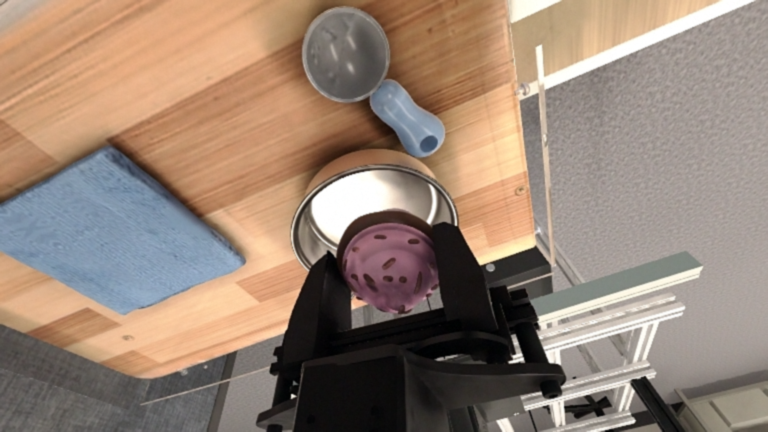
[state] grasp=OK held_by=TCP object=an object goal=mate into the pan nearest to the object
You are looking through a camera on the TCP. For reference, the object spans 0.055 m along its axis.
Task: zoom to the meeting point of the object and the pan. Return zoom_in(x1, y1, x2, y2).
zoom_in(280, 30, 640, 390)
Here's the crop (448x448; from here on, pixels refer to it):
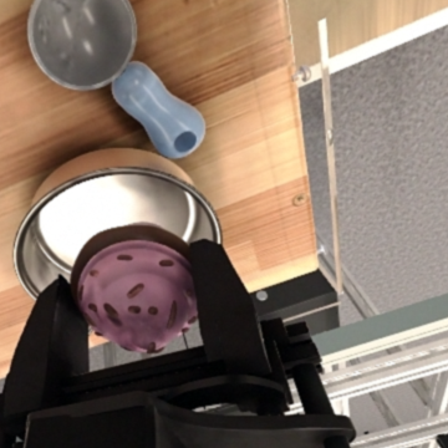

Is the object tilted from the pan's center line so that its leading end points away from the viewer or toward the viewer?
away

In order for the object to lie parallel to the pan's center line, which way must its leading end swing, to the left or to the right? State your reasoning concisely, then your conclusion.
Leading end at x=143, y=251
50 mm back along its center line: x=134, y=329
If it were straight, that would be at x=163, y=352
The difference has a component of 24.6 px to the left
At about 3.03 px/mm, that's 24.6 / 3.03 = 8.1 mm
Its tail end leans asin(8.1 / 50) = 9° that way, so its leading end points to the right
Answer: left

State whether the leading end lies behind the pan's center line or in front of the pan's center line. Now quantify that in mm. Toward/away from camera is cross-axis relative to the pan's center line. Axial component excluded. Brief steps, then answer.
Leading end at x=143, y=251, pan at x=122, y=258
Gap along the axis ≈ 10.0 mm
Pushed straight in, it lands at x=140, y=236
Its miss has a component of 18.3 px toward the viewer
Scale that way ≈ 1.58 px/mm
Offset = 18.3 / 1.58 = 11.6 mm
Answer: 11.6 mm in front

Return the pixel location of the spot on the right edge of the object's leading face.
x=178, y=248

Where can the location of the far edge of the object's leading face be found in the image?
x=146, y=281

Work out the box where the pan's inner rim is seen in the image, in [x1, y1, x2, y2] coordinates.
[23, 174, 215, 319]

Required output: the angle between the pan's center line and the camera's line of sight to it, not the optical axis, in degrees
44

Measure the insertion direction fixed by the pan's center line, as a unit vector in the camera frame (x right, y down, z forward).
[-0.11, -0.64, 0.76]

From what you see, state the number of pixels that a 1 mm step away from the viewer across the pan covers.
1.5

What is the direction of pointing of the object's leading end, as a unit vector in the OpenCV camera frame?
[0.09, -0.45, 0.89]
